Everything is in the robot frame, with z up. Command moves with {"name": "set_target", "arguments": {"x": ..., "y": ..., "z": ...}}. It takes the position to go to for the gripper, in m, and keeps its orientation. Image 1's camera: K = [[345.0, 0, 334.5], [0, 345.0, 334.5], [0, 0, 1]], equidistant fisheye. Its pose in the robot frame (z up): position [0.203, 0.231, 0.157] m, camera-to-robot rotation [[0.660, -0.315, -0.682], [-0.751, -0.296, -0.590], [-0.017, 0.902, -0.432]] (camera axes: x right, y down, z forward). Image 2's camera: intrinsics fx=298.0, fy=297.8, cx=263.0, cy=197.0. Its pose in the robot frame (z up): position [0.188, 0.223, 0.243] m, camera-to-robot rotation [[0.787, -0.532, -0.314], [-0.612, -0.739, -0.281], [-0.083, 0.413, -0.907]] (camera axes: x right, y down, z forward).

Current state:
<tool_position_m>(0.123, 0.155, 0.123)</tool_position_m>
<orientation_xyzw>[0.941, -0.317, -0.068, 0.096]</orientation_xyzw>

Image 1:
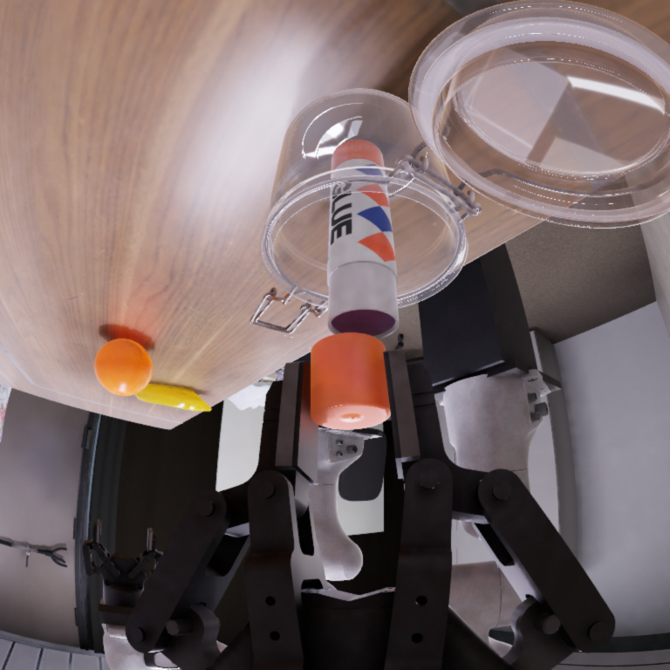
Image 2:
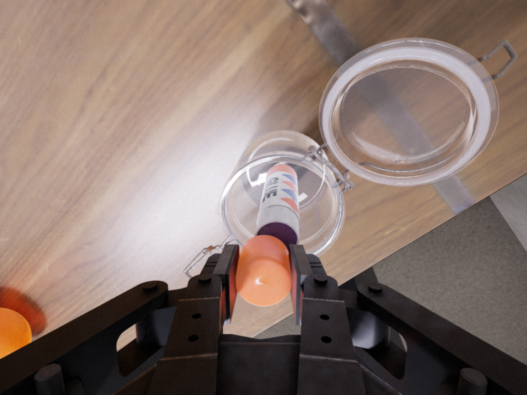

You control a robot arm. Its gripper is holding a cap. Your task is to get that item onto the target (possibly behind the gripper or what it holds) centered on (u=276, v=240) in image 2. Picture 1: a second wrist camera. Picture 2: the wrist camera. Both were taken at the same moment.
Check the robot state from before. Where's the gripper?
(0.123, 0.155, 0.123)
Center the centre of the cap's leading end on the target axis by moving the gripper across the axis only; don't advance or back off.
{"name": "set_target", "arguments": {"x": 0.132, "y": 0.156, "z": 0.123}}
